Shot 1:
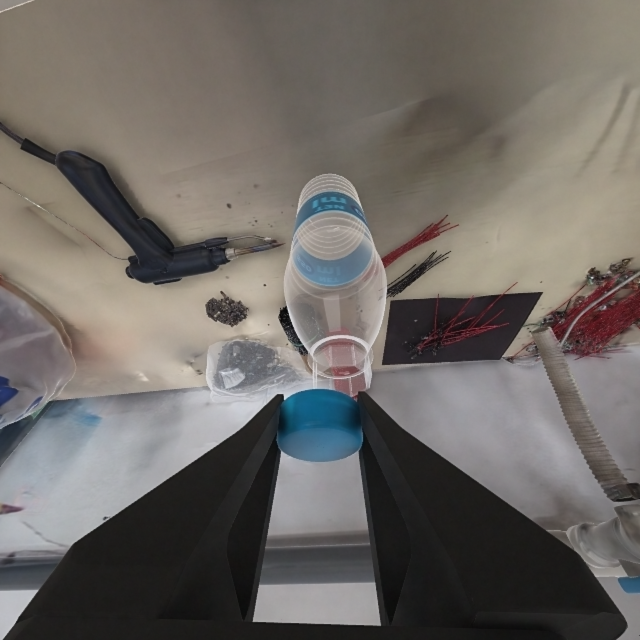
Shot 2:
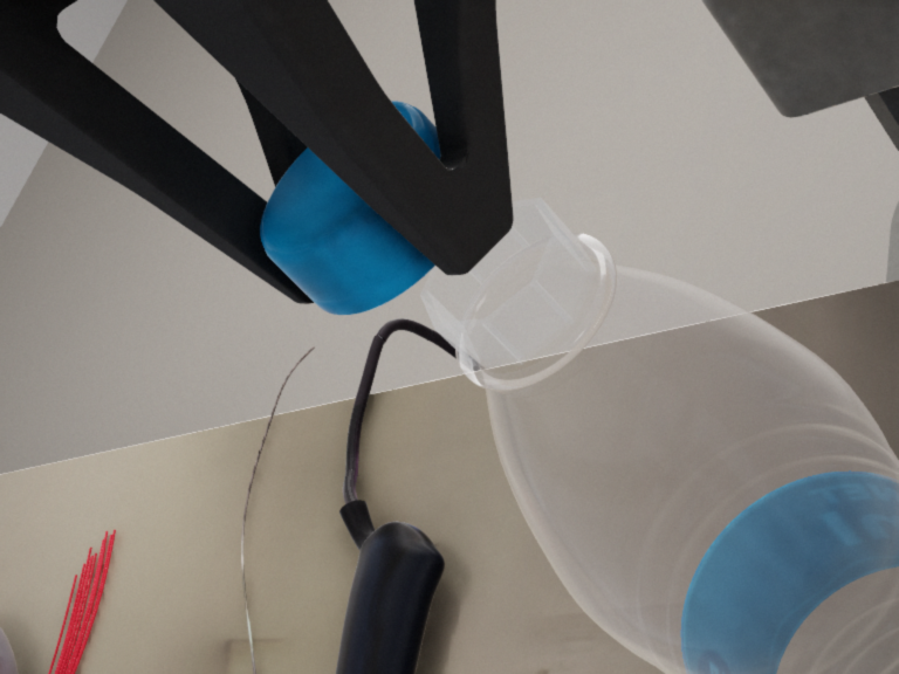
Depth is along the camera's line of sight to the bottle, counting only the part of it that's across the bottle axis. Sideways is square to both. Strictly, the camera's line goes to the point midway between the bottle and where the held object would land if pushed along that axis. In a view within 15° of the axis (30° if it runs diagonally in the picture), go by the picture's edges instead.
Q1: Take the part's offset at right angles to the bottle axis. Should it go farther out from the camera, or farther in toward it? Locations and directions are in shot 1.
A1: Farther in toward the camera, 2.2 mm.

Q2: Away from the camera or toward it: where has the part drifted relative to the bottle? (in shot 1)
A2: Away from it

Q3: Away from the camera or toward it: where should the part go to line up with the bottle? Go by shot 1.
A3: Toward it

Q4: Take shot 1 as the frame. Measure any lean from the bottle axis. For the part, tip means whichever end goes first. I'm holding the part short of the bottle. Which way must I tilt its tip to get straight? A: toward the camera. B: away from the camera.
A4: A

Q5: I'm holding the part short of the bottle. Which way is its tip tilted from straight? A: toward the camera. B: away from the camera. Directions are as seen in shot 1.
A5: B

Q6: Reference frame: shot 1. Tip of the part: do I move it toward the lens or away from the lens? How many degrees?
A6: Toward the lens, 1.5°

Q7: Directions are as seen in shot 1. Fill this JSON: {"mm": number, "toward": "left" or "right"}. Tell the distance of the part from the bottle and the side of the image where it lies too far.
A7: {"mm": 9.8, "toward": "left"}

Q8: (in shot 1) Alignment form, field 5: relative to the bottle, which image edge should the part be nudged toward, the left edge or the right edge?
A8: Right edge

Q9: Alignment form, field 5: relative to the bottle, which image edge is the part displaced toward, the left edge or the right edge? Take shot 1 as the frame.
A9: Left edge
